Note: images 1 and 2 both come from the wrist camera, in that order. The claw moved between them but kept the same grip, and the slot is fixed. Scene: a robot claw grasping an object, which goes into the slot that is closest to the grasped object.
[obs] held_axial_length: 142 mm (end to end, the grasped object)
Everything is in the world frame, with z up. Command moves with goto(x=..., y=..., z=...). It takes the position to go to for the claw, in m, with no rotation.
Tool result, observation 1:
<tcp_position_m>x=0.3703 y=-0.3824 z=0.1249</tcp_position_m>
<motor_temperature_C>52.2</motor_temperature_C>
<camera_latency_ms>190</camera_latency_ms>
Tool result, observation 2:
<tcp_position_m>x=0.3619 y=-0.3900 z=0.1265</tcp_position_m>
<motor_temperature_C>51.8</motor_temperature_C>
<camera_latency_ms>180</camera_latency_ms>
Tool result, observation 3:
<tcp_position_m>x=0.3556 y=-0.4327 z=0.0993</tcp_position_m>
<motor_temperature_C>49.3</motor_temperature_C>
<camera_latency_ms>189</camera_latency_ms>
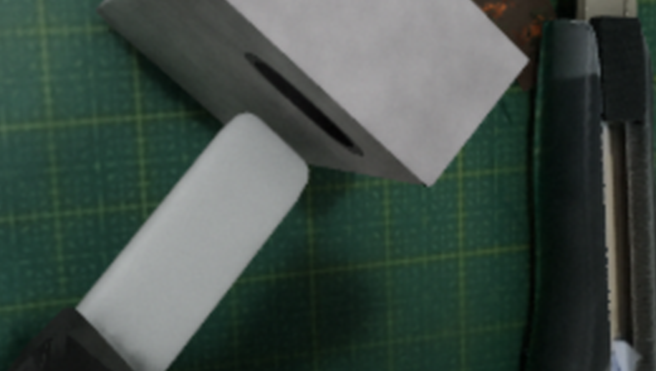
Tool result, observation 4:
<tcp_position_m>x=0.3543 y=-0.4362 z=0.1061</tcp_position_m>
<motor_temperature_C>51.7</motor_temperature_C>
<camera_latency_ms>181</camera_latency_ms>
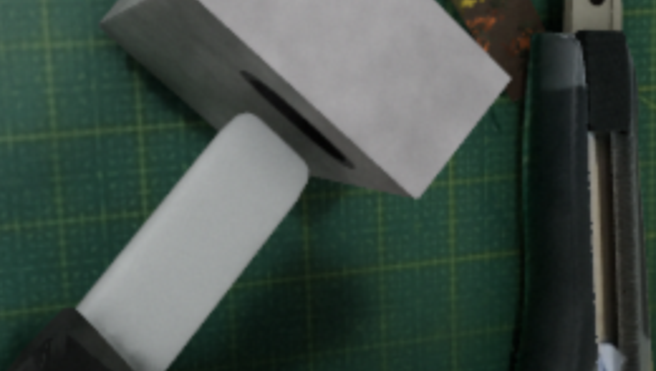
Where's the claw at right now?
x=0.3543 y=-0.4362 z=0.1061
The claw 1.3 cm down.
goto(x=0.3543, y=-0.4362, z=0.0931)
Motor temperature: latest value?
51.7 C
